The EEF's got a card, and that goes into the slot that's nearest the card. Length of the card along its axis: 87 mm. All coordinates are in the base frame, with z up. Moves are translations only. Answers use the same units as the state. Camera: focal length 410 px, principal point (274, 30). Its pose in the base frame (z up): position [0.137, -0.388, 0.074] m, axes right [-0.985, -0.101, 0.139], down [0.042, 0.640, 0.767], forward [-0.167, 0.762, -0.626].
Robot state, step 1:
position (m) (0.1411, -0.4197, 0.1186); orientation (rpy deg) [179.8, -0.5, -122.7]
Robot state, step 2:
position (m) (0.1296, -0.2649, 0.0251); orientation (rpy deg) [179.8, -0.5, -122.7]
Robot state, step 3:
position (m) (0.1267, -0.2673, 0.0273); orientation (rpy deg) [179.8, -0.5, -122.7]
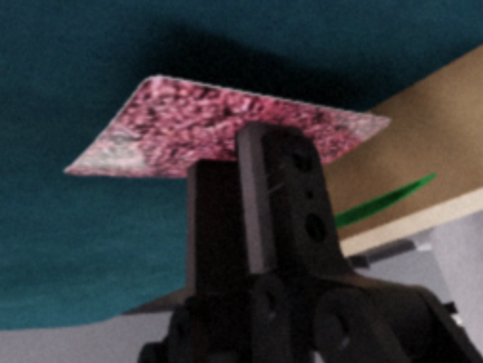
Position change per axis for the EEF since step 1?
(-0.0144, 0.1524, -0.0913)
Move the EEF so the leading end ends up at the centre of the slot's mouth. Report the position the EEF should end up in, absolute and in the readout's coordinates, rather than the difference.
(0.1204, -0.2538, 0.0452)
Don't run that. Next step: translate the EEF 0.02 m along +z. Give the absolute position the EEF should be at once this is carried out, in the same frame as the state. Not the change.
(0.1267, -0.2673, 0.0473)
